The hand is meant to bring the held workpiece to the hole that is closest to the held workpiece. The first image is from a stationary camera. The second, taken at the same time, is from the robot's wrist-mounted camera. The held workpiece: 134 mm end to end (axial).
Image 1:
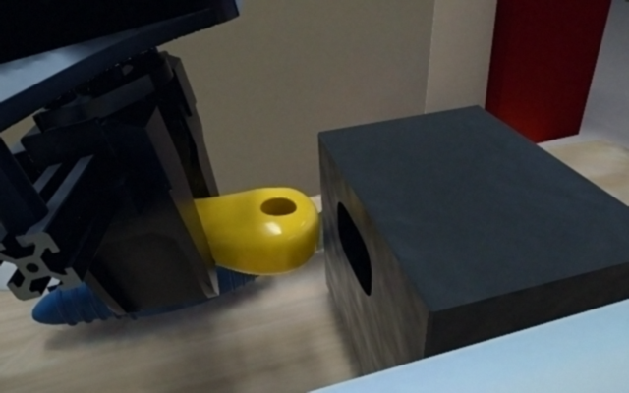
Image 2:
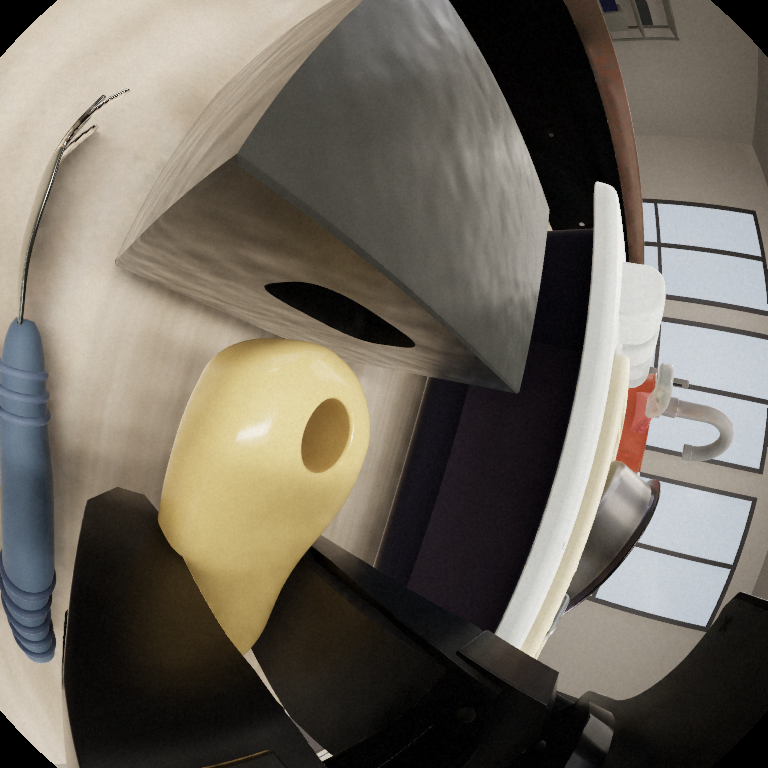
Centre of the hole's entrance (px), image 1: [353, 246]
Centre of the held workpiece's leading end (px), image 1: [319, 226]
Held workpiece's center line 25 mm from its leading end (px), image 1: [230, 230]
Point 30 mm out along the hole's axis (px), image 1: [245, 270]
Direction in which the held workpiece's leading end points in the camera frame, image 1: [1.00, -0.05, 0.09]
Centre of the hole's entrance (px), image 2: [344, 318]
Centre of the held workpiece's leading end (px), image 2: [314, 348]
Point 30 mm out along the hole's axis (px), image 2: [294, 488]
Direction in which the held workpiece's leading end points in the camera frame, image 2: [0.32, -0.91, 0.26]
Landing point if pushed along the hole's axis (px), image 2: [330, 301]
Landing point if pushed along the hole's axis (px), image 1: [344, 220]

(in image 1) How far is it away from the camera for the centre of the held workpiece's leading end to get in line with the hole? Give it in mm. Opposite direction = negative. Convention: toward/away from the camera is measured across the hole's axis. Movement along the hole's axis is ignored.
-3

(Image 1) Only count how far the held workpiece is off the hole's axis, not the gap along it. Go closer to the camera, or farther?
Closer.

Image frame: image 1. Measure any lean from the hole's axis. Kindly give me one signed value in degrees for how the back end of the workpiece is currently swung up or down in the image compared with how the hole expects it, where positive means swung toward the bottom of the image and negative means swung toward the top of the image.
-9°

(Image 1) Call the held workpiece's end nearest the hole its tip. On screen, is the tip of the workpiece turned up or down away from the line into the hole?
down

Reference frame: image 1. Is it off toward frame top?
Yes

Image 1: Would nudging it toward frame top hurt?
Yes

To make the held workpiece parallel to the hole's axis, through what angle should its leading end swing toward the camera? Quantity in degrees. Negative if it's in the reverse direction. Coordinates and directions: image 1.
-5
